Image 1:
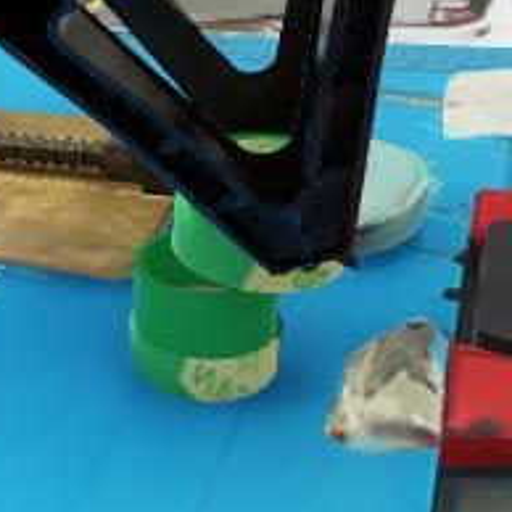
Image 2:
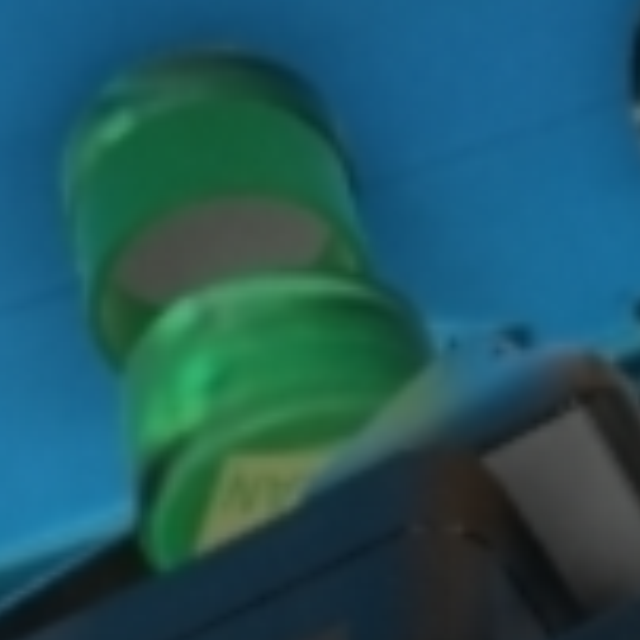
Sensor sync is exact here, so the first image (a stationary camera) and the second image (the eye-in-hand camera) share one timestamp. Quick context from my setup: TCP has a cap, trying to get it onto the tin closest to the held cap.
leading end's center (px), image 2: [279, 387]
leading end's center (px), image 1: [257, 247]
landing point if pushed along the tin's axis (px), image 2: [274, 364]
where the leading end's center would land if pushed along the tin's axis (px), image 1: [256, 262]
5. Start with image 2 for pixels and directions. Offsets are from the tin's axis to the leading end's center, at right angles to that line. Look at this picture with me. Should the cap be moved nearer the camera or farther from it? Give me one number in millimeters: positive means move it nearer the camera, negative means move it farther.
+8.5 mm
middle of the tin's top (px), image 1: [205, 259]
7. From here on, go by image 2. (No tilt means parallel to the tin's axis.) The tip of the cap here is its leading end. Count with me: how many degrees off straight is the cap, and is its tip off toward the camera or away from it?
4 degrees, toward the camera.
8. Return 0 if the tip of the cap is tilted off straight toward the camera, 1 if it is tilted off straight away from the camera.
0
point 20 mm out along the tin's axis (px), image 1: [207, 163]
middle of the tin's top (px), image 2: [231, 302]
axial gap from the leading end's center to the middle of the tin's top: 3.2 mm
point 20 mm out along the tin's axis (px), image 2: [262, 447]
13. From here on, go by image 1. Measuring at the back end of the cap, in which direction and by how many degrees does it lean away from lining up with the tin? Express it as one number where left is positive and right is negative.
-4°
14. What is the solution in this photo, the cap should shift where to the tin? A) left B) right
A
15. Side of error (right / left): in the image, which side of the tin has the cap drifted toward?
Right
